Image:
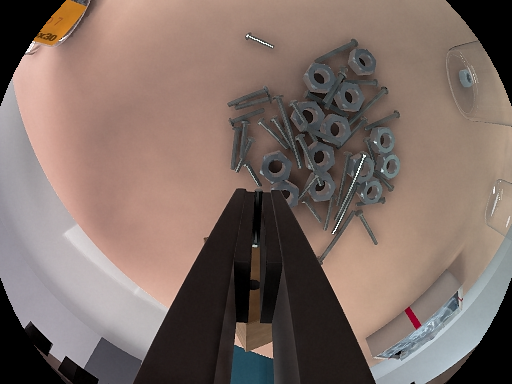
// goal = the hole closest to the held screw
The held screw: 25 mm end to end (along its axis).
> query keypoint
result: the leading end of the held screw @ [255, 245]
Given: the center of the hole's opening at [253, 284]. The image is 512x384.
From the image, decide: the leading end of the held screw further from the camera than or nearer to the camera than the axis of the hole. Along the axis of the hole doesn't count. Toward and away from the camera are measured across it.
Further
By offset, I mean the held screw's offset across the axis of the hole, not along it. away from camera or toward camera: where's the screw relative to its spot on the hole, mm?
away from camera, 2.1 mm
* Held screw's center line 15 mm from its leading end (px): [257, 213]
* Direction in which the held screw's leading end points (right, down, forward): [-0.04, 0.96, 0.29]
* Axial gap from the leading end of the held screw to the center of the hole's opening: 21.7 mm
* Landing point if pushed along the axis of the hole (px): [253, 281]
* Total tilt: 1.3°
